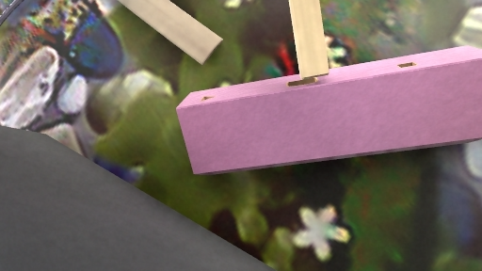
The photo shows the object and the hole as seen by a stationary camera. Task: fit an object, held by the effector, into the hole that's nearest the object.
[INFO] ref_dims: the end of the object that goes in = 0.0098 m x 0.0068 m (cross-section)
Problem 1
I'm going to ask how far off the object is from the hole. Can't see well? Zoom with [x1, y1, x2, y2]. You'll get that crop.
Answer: [260, 0, 390, 130]
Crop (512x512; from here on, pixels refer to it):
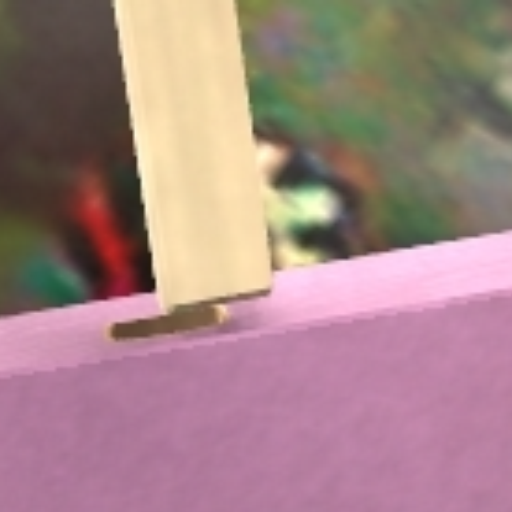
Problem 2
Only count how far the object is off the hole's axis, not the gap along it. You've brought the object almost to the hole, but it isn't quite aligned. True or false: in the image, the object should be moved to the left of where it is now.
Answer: True
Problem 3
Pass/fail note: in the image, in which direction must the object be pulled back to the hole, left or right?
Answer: Left
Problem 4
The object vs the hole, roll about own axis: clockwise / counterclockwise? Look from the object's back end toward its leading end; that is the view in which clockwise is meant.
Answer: Counterclockwise
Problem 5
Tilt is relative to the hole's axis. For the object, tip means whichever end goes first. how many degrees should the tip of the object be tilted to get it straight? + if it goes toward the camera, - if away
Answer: -12°
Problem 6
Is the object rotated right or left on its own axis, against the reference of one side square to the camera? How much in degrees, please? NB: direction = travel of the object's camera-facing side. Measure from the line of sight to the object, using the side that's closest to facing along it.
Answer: 9° right
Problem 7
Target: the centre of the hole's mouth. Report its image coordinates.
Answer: (165, 324)
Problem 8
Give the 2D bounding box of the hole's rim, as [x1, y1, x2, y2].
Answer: [109, 307, 223, 339]
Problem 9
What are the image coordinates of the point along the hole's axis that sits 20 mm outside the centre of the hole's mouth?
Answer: (135, 104)
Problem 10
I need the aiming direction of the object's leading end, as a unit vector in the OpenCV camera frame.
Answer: [0.18, 0.97, 0.15]
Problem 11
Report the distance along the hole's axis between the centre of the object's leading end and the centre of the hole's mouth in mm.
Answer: 2.1 mm
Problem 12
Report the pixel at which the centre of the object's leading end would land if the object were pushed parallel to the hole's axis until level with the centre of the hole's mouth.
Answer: (221, 328)
